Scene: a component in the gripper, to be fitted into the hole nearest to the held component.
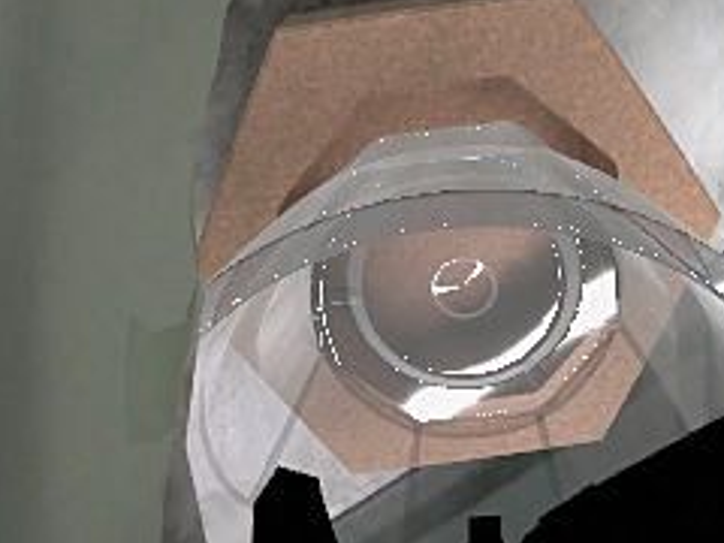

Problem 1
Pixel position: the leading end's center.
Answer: (463, 281)
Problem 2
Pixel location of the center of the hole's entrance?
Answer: (456, 253)
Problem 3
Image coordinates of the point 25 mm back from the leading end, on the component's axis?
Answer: (467, 332)
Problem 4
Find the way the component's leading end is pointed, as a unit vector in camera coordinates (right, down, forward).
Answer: [0.11, -0.32, 0.94]
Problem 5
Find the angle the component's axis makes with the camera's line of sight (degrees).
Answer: 20
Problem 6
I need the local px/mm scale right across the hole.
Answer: 5.0
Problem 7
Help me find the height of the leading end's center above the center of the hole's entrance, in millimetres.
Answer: 6.4
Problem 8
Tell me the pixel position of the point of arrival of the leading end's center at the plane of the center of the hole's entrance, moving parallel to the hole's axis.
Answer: (460, 270)
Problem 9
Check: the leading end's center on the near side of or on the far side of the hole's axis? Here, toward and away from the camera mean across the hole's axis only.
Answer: far side
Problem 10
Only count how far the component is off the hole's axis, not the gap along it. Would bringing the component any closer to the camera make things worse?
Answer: No
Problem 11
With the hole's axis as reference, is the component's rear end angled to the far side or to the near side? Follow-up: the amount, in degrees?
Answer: 2° to the near side
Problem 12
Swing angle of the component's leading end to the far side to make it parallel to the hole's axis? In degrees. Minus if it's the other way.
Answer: -2
